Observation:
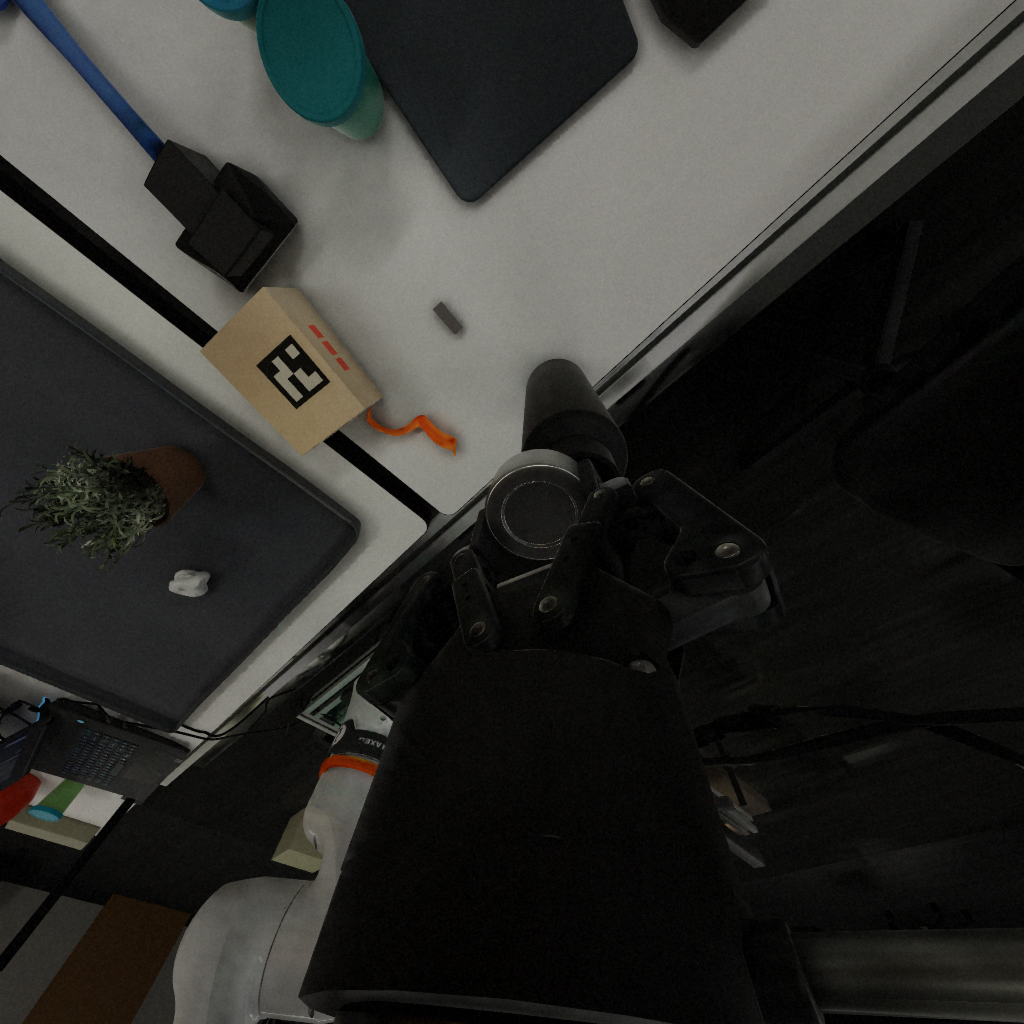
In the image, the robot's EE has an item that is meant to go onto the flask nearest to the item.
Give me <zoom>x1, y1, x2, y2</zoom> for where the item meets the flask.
<zoom>360, 360, 630, 630</zoom>
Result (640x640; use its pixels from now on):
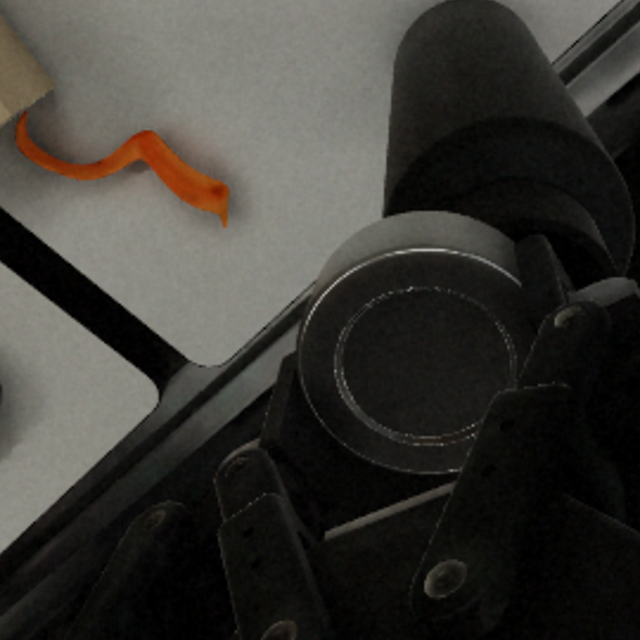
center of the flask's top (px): (522, 310)
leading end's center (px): (428, 324)
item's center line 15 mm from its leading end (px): (426, 355)
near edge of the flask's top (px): (512, 218)
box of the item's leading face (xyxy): [309, 210, 550, 425]
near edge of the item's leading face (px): (409, 210)
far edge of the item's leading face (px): (445, 425)
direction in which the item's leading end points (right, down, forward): [0.10, -0.48, 0.87]
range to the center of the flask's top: 21.8 cm
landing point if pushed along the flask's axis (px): (427, 303)
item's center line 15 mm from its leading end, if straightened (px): (429, 357)
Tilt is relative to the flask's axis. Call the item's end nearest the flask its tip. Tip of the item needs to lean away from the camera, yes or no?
No
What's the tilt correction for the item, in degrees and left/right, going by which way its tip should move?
3° left
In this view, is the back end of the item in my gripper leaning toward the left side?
Yes
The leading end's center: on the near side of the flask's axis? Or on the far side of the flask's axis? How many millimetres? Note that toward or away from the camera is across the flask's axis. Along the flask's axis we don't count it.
5.9 mm to the near side
